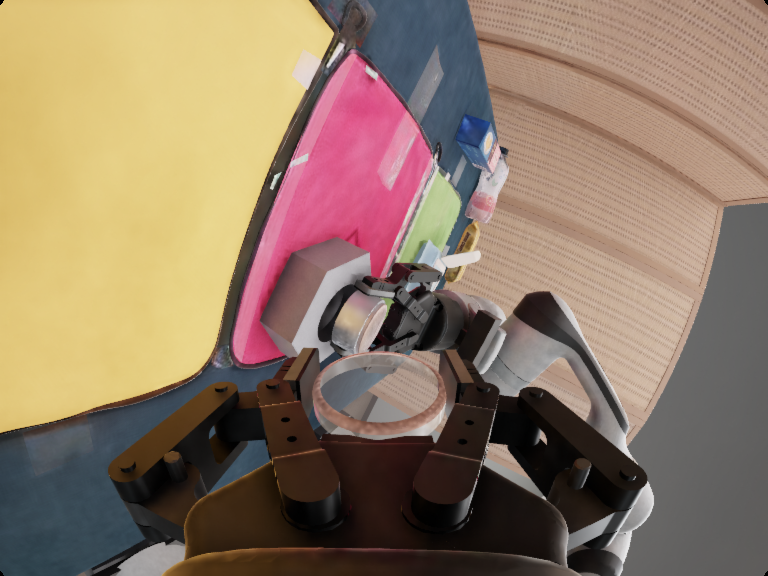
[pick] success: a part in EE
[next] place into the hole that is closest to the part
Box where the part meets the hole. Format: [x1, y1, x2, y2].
[290, 270, 400, 380]
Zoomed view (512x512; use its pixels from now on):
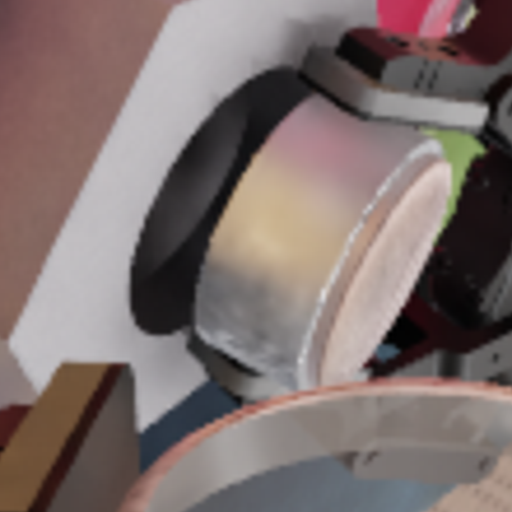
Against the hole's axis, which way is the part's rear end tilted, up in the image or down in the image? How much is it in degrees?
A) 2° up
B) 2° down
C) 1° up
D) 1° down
A
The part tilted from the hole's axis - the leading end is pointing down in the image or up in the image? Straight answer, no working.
Down
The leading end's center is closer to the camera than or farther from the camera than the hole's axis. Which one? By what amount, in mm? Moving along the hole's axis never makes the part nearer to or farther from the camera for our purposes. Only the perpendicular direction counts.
Hard to tell from this view: probably between 7.0 mm closer and 4.0 mm farther. A closer look or another angle would help.
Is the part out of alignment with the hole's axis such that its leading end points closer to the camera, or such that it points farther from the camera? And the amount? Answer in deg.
Closer, 4°
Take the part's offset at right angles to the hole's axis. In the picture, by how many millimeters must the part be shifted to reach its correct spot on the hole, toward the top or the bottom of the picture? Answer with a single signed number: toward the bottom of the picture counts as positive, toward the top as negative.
+2.6 mm
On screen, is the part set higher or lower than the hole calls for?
higher
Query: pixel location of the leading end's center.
x=271, y=215
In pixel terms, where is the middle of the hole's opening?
x=225, y=203
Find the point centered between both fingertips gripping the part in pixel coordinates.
x=277, y=223
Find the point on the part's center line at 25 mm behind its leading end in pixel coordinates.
x=376, y=271
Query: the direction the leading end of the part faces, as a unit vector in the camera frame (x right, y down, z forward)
[-0.87, -0.43, 0.24]
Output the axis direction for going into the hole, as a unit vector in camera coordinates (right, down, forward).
[-0.84, -0.44, 0.32]
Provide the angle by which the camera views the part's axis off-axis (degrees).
73°
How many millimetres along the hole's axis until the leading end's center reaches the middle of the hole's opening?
9.8 mm
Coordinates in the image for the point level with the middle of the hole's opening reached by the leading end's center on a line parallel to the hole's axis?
x=233, y=193
